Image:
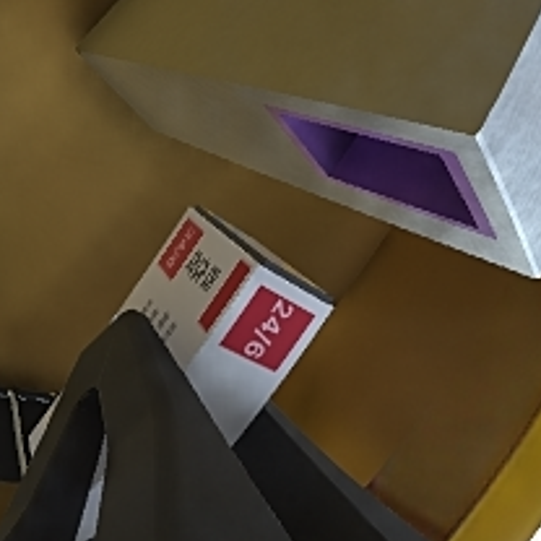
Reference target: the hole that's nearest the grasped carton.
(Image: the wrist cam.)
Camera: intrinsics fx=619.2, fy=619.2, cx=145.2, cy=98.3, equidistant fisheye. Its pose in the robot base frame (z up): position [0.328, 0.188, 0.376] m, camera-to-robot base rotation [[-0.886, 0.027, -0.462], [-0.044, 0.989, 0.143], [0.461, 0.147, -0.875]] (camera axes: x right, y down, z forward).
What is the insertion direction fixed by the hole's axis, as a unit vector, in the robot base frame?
[-0.68, -0.73, 0.00]
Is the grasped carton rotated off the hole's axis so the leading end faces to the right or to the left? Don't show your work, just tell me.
Left
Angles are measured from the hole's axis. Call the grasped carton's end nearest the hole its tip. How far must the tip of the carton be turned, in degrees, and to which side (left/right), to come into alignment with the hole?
4 degrees, right
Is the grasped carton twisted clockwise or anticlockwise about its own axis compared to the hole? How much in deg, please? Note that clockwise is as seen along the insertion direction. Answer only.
Anticlockwise, 12°
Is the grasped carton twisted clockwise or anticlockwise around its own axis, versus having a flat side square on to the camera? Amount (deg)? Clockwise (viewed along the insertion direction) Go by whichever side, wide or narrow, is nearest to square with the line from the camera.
Clockwise, 31°
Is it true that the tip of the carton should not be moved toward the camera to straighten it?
Yes
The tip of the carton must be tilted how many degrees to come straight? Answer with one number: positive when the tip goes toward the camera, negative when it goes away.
-11°
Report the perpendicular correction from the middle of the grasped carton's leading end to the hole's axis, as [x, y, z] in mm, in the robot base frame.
[1.9, -1.8, 12.3]
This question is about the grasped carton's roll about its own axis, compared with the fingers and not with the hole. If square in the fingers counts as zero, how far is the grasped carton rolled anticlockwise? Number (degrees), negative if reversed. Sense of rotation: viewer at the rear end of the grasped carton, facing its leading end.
+1
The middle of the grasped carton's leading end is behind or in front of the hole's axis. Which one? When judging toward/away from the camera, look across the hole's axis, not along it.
Behind
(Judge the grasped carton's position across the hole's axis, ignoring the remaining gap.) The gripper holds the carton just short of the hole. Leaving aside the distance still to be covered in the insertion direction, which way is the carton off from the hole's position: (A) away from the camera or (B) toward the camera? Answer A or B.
A
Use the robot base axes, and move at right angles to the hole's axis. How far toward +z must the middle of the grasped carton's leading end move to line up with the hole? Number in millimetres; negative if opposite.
+12
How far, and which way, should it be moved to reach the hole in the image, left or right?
7 mm right
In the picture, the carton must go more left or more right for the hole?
More right
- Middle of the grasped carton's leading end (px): (259,247)
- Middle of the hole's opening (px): (374,168)
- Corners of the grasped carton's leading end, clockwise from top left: (193,201), (256,240), (338,301), (263,256)
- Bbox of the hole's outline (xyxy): [277, 112, 479, 229]
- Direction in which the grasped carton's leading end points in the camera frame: [0.55, -0.83, 0.05]
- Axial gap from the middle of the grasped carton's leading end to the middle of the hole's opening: 17 mm
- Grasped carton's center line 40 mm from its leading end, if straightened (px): (92,446)
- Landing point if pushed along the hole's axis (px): (324,159)
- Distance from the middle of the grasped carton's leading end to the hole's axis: 13 mm
